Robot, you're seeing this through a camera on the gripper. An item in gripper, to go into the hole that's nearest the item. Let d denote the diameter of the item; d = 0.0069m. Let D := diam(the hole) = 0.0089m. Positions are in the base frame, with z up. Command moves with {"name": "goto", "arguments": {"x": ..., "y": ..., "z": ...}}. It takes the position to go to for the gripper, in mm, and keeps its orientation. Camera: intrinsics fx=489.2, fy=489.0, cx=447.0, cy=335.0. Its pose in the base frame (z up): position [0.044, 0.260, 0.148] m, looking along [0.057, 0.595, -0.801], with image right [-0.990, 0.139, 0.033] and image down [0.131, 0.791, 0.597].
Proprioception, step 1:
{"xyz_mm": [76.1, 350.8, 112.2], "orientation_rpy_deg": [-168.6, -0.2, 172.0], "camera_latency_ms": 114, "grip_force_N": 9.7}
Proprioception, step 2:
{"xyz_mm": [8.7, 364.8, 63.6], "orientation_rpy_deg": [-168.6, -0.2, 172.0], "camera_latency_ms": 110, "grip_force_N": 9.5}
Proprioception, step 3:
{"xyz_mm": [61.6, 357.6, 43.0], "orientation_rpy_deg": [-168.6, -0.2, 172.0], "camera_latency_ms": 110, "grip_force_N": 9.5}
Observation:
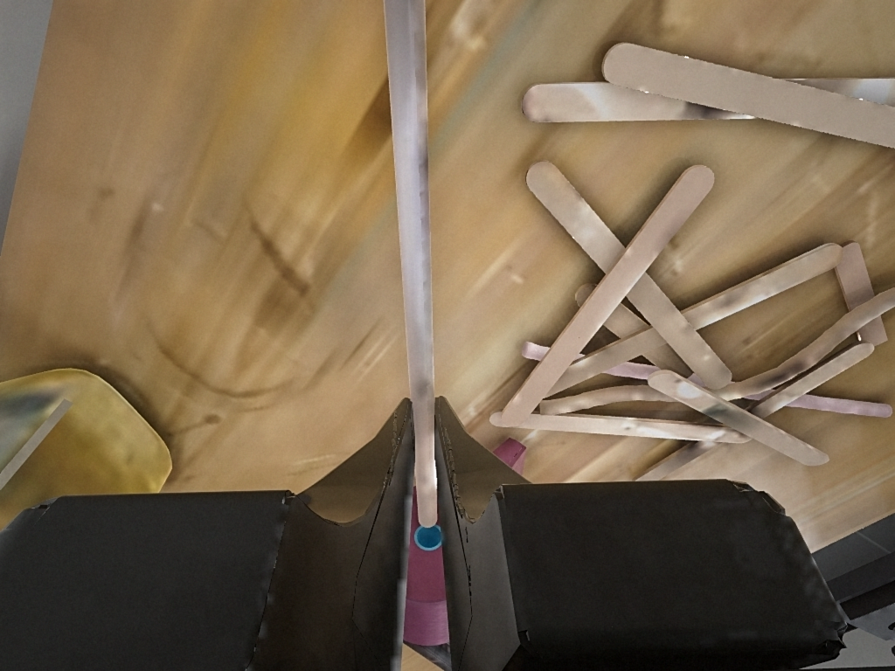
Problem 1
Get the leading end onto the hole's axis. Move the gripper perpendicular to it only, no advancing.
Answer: {"name": "goto", "arguments": {"x": 61.2, "y": 357.7, "z": 48.1}}
